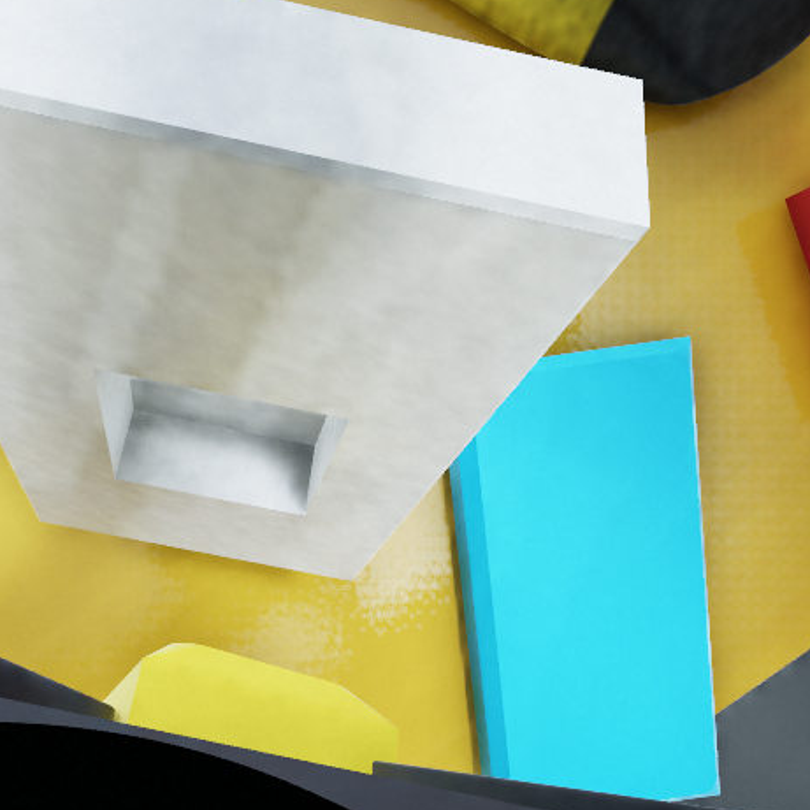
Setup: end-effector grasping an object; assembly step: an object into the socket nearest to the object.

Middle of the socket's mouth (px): (215, 453)
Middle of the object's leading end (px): (236, 685)
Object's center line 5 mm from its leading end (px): (230, 721)
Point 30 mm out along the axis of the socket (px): (176, 639)
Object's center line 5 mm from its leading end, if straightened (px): (230, 722)
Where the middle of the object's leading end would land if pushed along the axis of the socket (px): (274, 464)
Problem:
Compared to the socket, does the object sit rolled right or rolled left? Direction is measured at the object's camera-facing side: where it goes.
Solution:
Right
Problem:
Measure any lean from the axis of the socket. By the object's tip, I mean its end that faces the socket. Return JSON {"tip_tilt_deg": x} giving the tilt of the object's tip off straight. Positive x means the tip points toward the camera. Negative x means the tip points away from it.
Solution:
{"tip_tilt_deg": -7}
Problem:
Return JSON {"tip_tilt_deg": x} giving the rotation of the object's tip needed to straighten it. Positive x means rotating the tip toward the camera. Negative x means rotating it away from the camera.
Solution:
{"tip_tilt_deg": 7}
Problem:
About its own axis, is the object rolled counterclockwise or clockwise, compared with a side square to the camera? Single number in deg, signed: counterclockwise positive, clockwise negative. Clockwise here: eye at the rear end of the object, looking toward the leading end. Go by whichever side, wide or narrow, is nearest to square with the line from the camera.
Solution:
-17
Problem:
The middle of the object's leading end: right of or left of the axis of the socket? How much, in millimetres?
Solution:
Right, 10 mm
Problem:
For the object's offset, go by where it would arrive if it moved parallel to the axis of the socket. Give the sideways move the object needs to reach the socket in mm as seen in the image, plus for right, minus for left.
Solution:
-10 mm
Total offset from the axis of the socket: 10 mm
